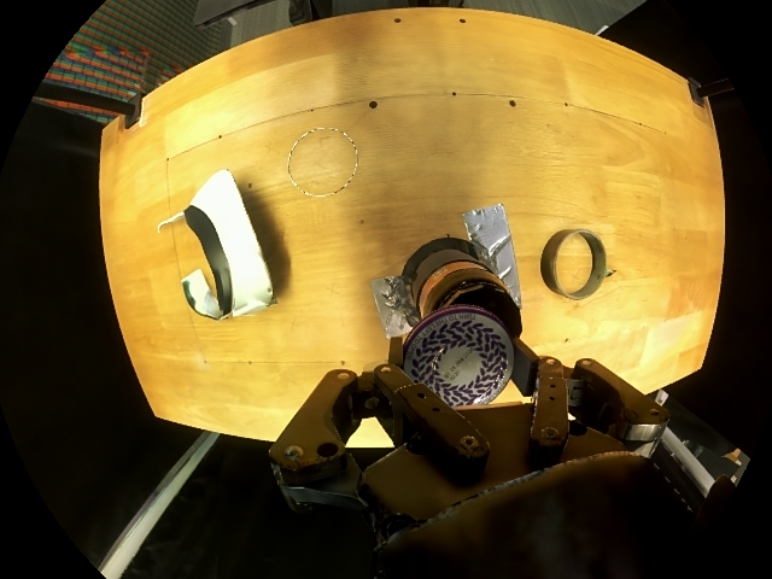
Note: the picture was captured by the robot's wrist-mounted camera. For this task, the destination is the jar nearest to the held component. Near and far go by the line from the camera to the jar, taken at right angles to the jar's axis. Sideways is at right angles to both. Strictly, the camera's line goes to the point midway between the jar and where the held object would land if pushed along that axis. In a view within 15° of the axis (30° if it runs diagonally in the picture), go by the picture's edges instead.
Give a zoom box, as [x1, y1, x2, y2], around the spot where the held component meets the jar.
[350, 280, 600, 530]
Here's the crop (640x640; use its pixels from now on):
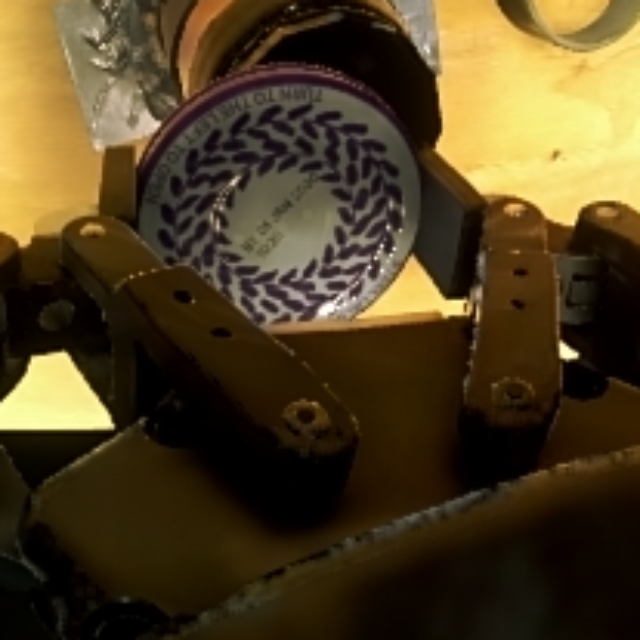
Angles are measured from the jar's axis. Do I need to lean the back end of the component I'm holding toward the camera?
No.
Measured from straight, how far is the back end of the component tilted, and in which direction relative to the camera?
3°, toward the camera
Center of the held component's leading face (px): (276, 207)
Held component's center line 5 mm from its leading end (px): (281, 216)
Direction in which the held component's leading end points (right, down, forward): [0.06, -0.18, 0.98]
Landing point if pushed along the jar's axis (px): (260, 164)
